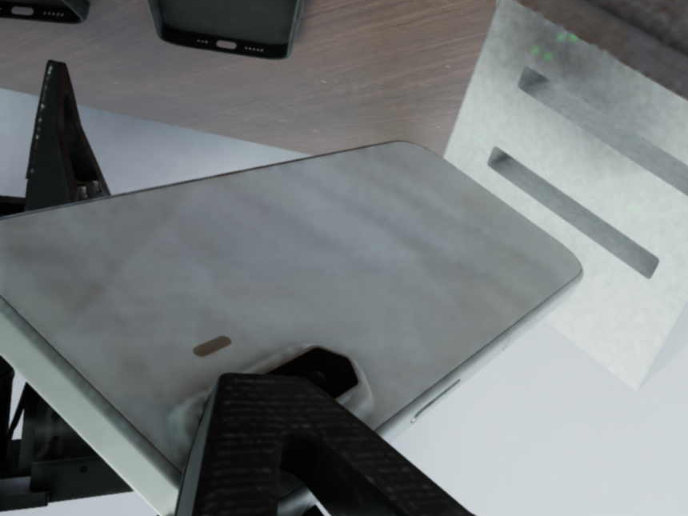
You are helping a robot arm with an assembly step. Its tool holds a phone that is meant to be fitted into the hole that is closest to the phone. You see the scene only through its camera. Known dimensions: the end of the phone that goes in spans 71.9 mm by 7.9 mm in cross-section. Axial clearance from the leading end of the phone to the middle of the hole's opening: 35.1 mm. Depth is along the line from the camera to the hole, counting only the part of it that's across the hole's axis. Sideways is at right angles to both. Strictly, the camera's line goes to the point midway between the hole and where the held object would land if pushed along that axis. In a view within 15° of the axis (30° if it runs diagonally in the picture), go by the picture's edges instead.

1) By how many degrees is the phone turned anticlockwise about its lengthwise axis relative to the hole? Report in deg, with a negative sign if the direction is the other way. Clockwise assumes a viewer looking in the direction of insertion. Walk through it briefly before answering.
Across its leading end, its midline runs from (424, 156) to (570, 262)
Matched to the hole, that would run from (421, 161) to (573, 257)
So it's rolled about 4° clockwise
Answer: -4

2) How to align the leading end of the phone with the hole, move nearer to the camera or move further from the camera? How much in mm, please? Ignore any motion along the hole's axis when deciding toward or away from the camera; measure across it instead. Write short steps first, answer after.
Leading end at (495, 208), hole at (568, 209)
Gap along the axis ≈ 35.1 mm
Pushed straight in, it lands at (555, 185)
Its miss has a component of 2.5 px further from the camera
Scale that way ≈ 2.4 px/mm
Offset = 2.5 / 2.4 = 1.0 mm
Answer: nearer, 1.0 mm

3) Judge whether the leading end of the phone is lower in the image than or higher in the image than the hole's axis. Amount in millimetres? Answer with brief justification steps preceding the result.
Leading end at (495, 208), hole at (568, 209)
Gap along the axis ≈ 35.1 mm
Pushed straight in, it lands at (555, 185)
Its miss has a component of 27.0 px toward the top of the picture
Scale that way ≈ 2.92 px/mm
Offset = 27.0 / 2.92 = 9.2 mm
Answer: higher, 9.2 mm

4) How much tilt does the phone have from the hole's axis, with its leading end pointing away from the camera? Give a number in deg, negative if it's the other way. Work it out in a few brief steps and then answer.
Leading end at (495, 208)
50 mm back along its center line: (411, 244)
If it were straight, that would be at (381, 251)
The difference has a component of 27.5 px nearer to the camera
At about 2.72 px/mm, that's 27.5 / 2.72 = 10.1 mm
Its back end leans asin(10.1 / 50) = 12° that way, so its leading end points further from the camera
Answer: 12
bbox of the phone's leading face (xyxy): [419, 146, 577, 272]
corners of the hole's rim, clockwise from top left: (494, 144), (660, 259), (649, 280), (486, 164)
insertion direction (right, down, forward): [0.58, -0.17, 0.80]
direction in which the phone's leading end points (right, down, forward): [0.41, -0.12, 0.91]
